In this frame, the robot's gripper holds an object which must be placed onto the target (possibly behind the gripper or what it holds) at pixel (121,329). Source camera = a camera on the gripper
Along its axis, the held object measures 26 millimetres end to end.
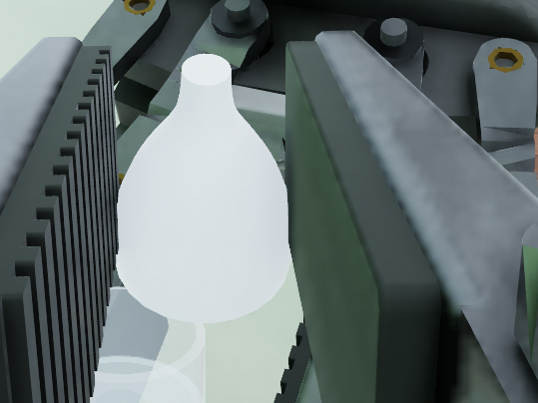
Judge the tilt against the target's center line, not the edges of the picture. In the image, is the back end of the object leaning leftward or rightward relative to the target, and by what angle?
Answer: Leftward, 2°
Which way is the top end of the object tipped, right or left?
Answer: It's tipped left.
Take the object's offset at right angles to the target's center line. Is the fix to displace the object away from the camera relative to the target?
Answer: No
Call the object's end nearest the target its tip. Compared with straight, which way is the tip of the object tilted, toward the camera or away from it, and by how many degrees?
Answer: Away from the camera, 18°
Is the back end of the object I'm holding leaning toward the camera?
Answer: Yes.
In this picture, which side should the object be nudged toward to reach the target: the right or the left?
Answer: It should be nudged toward the left.
